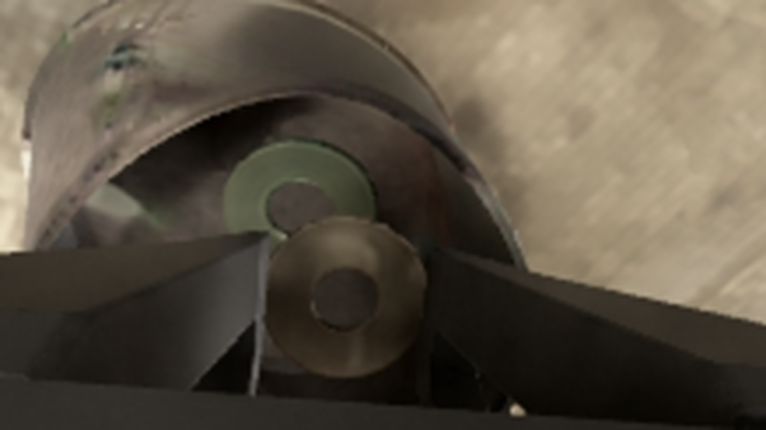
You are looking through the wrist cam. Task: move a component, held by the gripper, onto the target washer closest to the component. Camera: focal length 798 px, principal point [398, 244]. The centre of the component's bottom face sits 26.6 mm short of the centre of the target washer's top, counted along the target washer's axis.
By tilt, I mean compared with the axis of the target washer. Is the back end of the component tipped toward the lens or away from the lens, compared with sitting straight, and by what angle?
Toward the lens, 20°
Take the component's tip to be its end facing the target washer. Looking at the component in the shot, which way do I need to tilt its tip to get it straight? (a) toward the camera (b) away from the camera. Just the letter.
a
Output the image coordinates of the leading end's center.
[345, 295]
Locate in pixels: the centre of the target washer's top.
[301, 211]
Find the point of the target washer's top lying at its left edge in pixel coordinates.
[222, 208]
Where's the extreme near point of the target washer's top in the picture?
[302, 141]
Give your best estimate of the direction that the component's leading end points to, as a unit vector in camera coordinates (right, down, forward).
[-0.08, -0.24, 0.97]
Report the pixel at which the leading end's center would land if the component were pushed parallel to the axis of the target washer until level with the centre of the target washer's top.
[343, 200]
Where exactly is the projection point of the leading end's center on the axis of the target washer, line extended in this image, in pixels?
[294, 308]
